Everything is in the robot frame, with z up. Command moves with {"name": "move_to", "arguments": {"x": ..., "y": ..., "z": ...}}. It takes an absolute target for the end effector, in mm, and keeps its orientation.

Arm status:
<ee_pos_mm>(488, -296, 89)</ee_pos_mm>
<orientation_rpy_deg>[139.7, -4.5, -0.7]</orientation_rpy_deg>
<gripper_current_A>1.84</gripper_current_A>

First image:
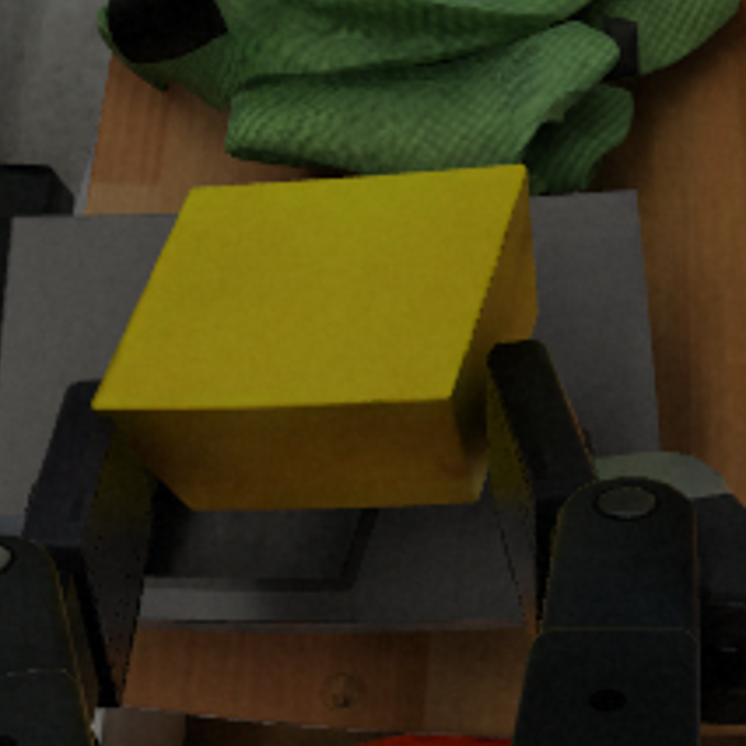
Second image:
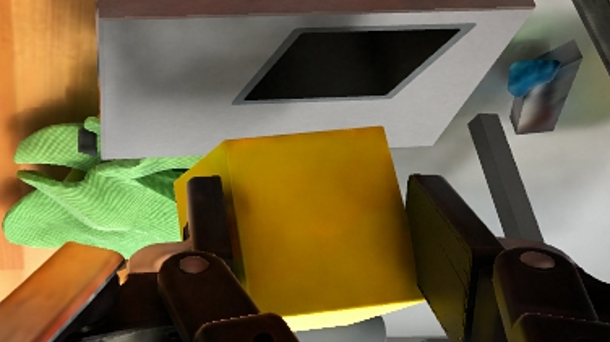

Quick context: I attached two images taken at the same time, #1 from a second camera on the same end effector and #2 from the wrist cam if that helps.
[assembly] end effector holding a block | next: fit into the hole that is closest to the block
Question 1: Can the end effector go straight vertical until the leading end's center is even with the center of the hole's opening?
{"name": "move_to", "arguments": {"x": 488, "y": -296, "z": 68}}
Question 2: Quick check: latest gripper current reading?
1.84 A
